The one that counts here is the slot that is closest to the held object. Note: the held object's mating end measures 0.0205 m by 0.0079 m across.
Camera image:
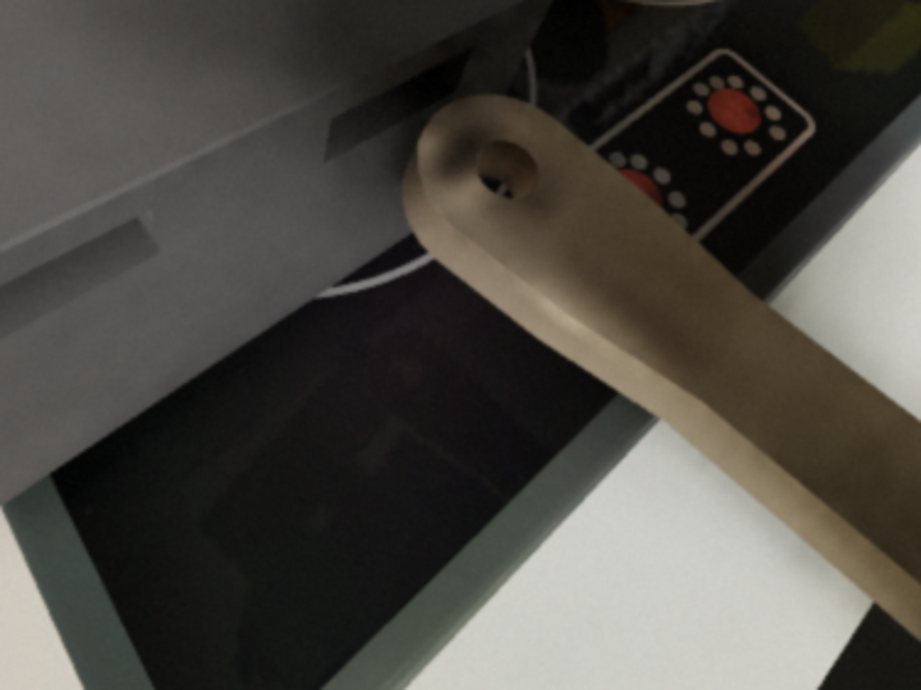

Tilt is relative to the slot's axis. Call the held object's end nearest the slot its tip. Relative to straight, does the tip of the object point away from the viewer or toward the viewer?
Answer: toward
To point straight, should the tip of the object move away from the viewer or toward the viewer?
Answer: away
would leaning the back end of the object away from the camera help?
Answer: no
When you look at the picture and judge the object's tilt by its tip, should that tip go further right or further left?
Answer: The tip should go further right.
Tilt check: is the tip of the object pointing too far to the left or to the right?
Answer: left
